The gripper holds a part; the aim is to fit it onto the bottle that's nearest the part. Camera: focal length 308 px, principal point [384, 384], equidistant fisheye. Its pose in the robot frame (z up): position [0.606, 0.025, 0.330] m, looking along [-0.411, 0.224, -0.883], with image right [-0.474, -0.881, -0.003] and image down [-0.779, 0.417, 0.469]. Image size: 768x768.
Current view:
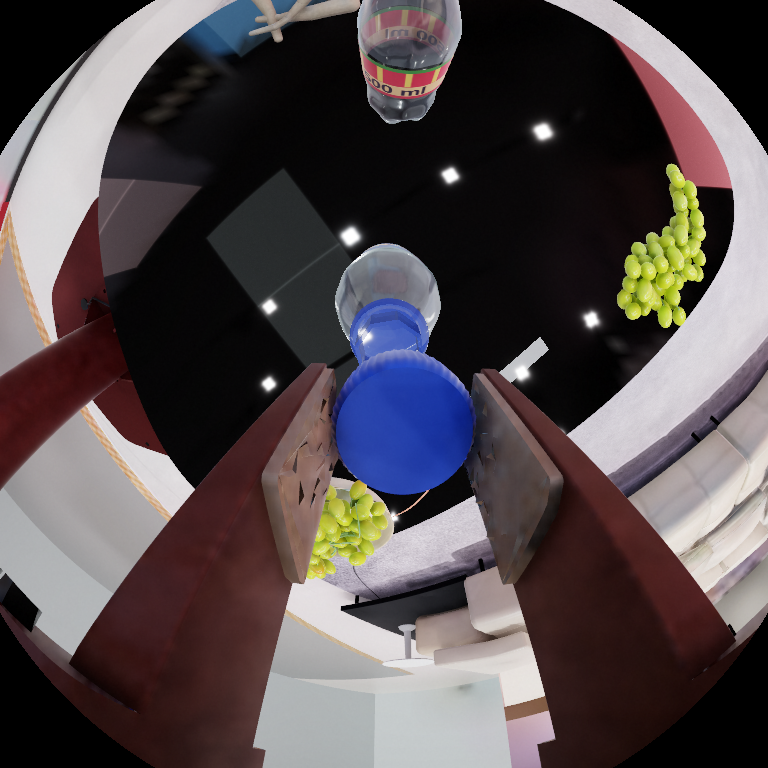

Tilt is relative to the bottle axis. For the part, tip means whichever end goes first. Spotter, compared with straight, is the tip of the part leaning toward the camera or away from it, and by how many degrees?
Away from the camera, 15°
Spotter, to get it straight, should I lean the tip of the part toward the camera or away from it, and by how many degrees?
Toward the camera, 15°
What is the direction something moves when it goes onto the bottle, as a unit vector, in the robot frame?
[0.00, 0.00, -1.00]
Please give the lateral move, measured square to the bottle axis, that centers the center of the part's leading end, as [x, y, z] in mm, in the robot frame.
[1.1, 2.0, 0.0]
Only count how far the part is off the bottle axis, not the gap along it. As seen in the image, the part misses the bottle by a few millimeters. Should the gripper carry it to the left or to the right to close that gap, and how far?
To the left, 2.3 mm
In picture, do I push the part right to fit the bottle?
No
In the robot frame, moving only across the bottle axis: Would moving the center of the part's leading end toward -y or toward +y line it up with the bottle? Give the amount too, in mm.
+y, 2.0 mm
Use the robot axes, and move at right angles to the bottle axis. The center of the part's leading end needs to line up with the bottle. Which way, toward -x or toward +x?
+x
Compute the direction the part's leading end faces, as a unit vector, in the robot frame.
[-0.24, 0.12, -0.96]
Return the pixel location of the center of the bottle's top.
[389, 353]
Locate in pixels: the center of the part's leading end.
[401, 411]
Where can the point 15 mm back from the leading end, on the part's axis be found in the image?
[404, 434]
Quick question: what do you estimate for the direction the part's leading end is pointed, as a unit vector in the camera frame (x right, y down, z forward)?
[0.01, -0.22, 0.98]
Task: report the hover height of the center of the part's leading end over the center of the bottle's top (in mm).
37.2 mm
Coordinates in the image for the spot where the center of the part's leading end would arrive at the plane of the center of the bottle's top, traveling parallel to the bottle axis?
[396, 353]
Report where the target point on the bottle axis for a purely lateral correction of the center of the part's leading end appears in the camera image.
[391, 411]
